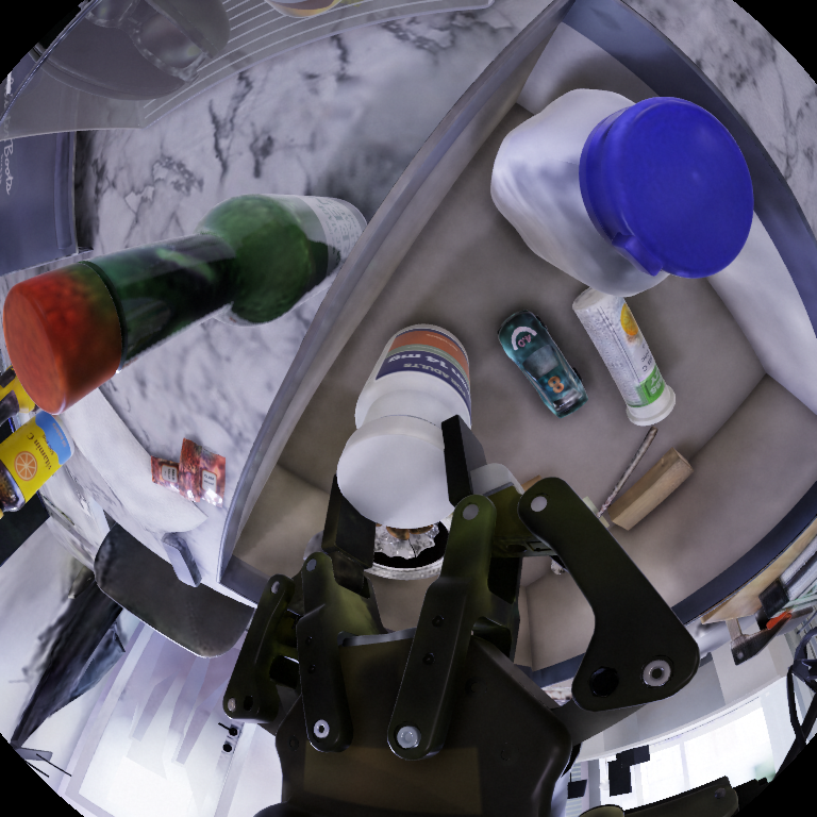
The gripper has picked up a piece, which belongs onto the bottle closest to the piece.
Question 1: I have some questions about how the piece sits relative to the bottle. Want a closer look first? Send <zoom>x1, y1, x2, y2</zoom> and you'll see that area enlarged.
<zoom>270, 320, 480, 530</zoom>
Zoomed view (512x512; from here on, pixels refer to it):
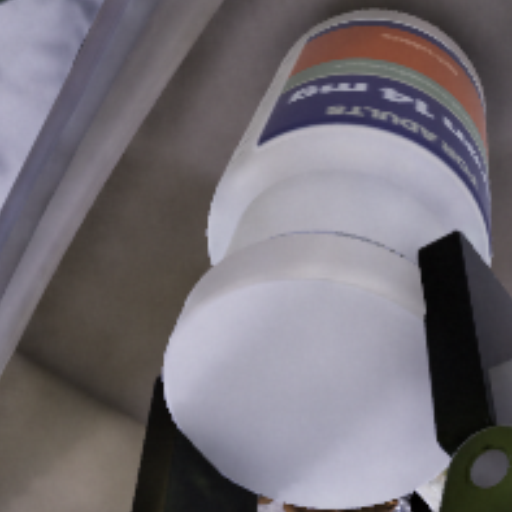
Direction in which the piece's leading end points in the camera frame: [0.11, -0.49, 0.86]
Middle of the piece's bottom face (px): (323, 361)
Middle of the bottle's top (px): (327, 341)
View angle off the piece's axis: 40 degrees
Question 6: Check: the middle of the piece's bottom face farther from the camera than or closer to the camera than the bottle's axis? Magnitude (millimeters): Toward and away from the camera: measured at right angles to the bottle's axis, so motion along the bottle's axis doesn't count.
1.7 mm farther
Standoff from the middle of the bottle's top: 3.0 mm
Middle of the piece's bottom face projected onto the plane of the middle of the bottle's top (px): (326, 349)
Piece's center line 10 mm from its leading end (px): (315, 403)
